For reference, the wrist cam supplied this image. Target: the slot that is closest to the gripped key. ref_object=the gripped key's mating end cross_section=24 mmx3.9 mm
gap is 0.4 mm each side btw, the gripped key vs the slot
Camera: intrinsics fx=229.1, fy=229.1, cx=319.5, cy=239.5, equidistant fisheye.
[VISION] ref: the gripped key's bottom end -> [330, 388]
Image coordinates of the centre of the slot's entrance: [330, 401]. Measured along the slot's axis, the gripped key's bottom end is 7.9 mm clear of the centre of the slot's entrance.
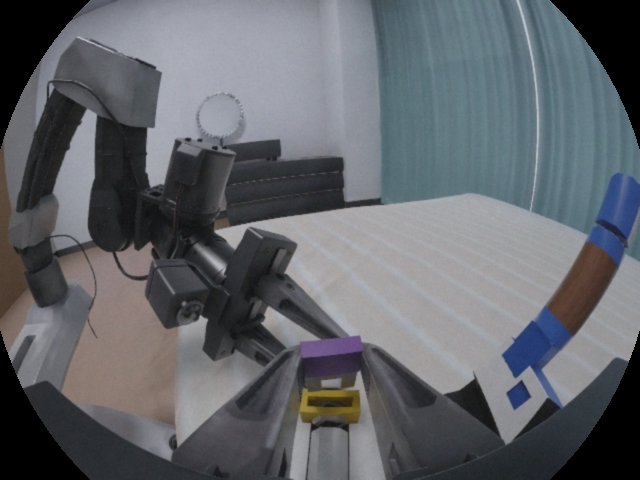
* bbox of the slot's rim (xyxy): [306, 396, 353, 406]
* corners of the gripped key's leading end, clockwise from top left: [309, 388], [351, 383], [352, 388], [309, 393]
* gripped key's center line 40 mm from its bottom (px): [331, 350]
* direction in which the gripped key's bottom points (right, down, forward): [0.03, 0.87, 0.50]
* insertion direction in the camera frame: [0.03, 0.92, 0.39]
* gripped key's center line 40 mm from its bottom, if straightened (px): [330, 340]
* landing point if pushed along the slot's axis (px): [330, 395]
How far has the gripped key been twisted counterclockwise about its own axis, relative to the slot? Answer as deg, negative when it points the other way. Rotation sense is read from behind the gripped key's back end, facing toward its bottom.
9
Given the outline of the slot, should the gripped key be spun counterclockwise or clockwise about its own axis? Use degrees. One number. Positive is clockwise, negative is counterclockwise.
9
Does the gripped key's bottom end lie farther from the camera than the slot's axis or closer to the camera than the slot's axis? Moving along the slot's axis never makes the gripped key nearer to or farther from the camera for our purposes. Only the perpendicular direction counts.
farther
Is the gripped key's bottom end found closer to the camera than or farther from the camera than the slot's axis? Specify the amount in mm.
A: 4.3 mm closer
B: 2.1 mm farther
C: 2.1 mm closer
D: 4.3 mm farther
D
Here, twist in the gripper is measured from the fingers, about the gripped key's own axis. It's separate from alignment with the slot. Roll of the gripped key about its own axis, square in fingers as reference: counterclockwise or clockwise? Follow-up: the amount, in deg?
counterclockwise, 6°
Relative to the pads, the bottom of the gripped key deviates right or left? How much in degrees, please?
0°
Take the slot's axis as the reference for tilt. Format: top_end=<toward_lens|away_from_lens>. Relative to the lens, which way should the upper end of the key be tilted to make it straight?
top_end=away_from_lens
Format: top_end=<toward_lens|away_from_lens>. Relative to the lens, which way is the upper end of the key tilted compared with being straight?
top_end=toward_lens
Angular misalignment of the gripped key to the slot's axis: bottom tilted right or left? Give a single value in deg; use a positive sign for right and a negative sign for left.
-1
